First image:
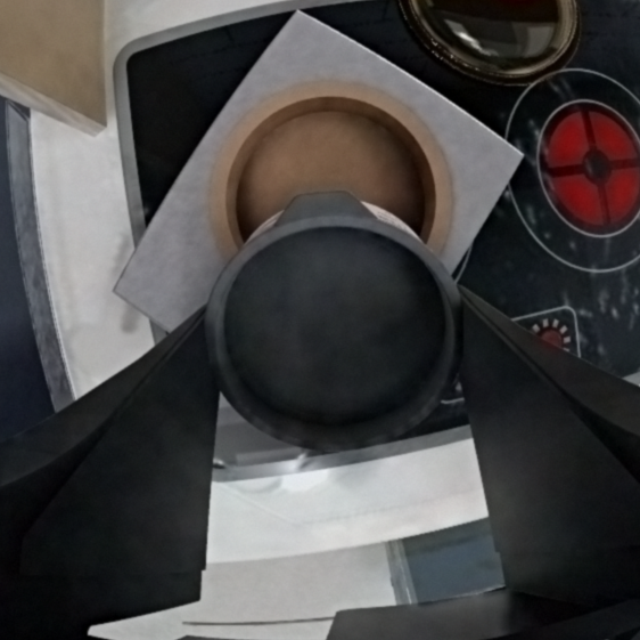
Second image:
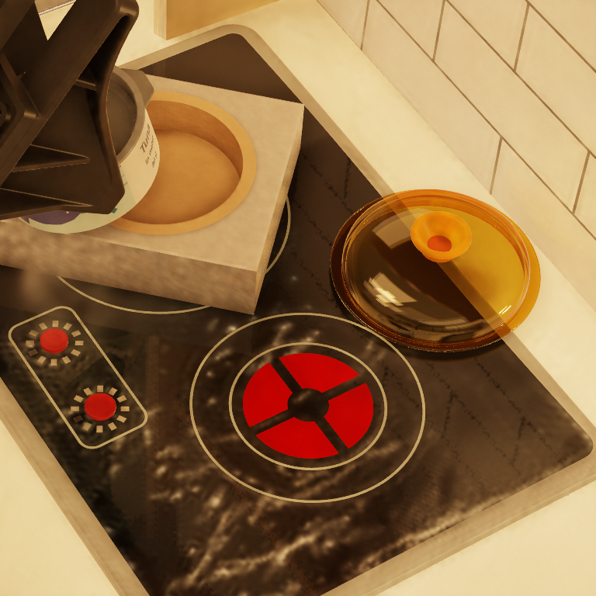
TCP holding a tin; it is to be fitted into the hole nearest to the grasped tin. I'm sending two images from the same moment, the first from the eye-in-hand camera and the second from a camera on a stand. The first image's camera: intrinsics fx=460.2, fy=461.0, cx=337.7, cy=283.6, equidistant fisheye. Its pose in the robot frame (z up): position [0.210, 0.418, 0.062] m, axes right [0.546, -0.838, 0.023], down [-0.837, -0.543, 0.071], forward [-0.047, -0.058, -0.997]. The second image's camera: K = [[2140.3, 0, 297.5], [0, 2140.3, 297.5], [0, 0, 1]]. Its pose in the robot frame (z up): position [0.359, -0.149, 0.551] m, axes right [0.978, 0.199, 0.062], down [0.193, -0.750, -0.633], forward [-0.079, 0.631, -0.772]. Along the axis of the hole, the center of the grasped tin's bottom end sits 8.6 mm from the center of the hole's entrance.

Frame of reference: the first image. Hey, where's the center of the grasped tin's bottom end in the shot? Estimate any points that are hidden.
[334, 305]

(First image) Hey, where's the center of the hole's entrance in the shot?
[331, 197]

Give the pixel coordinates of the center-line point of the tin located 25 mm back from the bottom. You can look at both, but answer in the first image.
[335, 341]

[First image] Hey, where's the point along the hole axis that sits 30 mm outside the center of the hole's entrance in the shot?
[331, 184]

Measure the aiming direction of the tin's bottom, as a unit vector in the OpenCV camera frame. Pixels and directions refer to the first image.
[-0.02, -0.32, 0.95]

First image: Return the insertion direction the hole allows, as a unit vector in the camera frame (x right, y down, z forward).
[-0.02, -0.07, 1.00]

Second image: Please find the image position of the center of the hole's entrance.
[158, 160]

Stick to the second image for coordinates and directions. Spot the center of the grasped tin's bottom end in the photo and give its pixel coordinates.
[79, 167]

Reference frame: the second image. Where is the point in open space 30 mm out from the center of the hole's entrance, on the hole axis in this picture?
[159, 108]

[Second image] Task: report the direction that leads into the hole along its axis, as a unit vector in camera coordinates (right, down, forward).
[-0.06, 0.63, 0.77]

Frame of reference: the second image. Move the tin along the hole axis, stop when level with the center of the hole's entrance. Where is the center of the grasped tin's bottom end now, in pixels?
[80, 181]

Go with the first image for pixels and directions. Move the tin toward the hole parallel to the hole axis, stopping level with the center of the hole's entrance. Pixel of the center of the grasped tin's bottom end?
[333, 302]

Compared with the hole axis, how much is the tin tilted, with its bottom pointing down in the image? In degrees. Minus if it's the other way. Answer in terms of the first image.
-14

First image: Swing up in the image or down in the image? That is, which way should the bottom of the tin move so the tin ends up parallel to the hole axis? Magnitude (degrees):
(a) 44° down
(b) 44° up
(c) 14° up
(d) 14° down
d

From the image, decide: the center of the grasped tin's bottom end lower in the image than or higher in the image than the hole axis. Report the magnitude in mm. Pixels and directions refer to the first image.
lower, 33.3 mm

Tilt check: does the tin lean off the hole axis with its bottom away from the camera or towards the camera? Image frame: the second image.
away

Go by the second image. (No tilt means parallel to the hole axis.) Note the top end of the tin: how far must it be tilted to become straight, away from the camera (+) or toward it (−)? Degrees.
4°
